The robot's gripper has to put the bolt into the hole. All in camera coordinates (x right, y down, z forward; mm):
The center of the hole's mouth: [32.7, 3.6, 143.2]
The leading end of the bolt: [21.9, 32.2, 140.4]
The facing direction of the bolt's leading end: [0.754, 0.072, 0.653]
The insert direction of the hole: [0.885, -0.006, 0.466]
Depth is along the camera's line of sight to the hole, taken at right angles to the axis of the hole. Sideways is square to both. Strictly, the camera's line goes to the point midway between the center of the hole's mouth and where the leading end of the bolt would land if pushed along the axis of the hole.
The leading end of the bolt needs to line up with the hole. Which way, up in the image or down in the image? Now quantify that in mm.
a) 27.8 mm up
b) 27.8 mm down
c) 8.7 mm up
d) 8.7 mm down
a
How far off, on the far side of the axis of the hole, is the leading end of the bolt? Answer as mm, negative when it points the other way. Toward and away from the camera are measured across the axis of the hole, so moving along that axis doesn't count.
7.1
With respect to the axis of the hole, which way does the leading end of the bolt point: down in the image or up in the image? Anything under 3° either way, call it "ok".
ok
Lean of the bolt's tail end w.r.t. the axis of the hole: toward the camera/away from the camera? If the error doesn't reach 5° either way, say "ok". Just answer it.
toward
